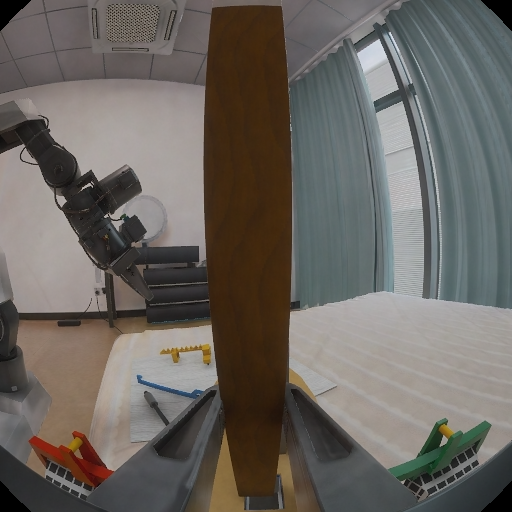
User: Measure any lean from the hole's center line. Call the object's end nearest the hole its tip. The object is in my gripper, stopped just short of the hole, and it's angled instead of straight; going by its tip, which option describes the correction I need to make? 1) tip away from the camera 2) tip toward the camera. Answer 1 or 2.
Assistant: 2
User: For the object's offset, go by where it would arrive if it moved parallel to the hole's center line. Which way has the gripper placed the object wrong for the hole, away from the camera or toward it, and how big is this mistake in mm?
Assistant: Away from the camera, 5 mm.
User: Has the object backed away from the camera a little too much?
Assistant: Yes
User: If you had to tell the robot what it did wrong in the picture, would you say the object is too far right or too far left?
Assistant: I'd say it's too far left.
